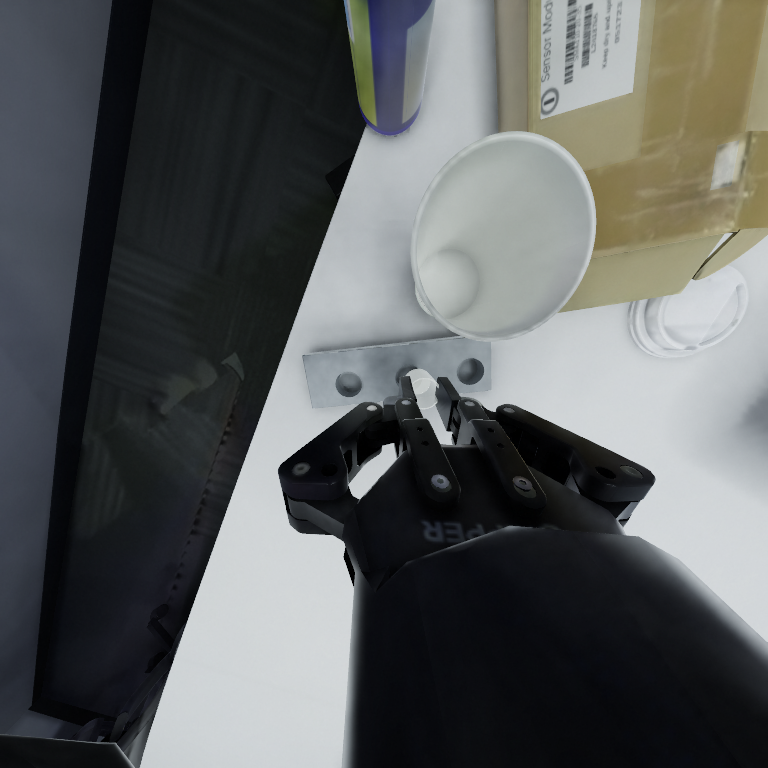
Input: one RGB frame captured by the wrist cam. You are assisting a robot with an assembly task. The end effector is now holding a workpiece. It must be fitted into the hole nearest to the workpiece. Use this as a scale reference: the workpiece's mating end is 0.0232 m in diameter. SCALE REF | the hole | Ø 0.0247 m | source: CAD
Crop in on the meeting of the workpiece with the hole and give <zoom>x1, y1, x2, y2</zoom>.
<zoom>350, 320, 450, 420</zoom>
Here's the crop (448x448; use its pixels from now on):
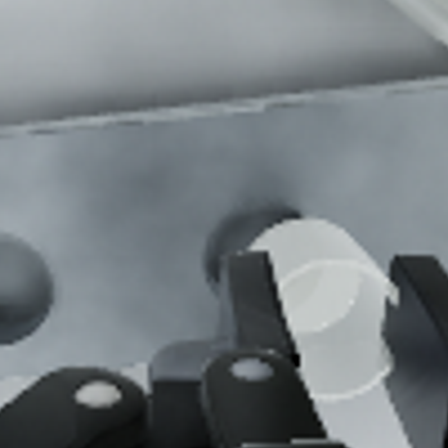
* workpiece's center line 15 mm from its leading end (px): [316, 303]
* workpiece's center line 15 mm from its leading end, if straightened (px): [312, 297]
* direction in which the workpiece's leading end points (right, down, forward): [-0.02, -0.30, 0.95]
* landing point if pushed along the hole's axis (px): [287, 248]
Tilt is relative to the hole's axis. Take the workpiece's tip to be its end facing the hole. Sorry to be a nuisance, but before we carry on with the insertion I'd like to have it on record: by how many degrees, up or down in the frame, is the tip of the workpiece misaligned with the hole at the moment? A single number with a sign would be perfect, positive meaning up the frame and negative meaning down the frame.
+4.0°
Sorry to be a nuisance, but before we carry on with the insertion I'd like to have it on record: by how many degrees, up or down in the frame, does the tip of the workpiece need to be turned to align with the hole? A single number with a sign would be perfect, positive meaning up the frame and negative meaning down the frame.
-4.0°
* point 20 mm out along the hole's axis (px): [272, 283]
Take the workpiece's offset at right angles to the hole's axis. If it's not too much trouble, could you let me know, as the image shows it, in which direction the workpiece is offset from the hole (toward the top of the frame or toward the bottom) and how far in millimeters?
Toward the top of the frame, 3 mm
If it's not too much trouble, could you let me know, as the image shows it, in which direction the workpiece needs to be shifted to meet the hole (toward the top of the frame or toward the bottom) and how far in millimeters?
Toward the bottom of the frame, 3 mm
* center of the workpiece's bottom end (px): [302, 277]
